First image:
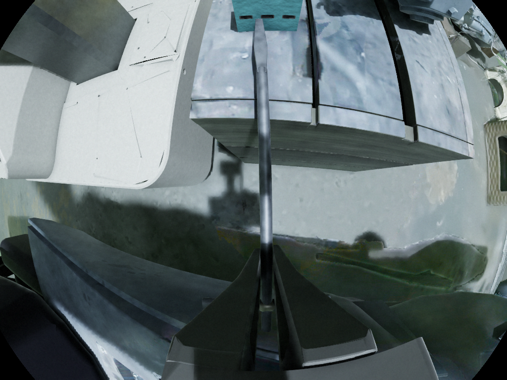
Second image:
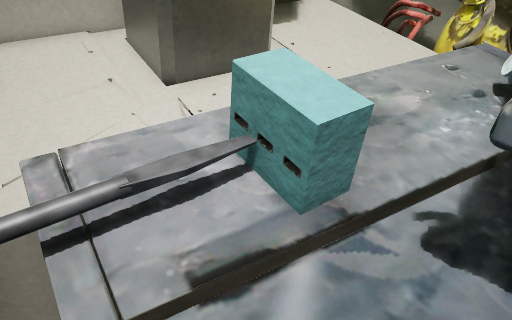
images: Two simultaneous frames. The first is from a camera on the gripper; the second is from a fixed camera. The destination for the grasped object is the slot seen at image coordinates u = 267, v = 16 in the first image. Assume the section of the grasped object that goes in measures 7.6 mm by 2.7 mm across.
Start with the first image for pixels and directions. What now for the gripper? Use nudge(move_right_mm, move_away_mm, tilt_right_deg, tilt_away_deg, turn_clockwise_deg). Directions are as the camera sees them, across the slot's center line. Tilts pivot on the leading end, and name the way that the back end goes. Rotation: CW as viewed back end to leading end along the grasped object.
nudge(6.2, -1.5, 0, 0, -1)
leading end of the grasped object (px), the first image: (258,18)
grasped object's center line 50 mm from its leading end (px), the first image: (261,71)
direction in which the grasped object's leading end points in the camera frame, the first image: [-0.02, -1.00, -0.03]
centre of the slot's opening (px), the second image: (265,142)
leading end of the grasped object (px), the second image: (253,138)
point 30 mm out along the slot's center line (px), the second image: (190,170)
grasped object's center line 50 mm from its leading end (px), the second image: (122,185)
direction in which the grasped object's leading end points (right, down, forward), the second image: [0.81, -0.32, 0.50]
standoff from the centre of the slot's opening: 0.7 mm
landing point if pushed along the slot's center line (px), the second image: (254,137)
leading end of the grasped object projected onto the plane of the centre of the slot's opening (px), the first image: (258,18)
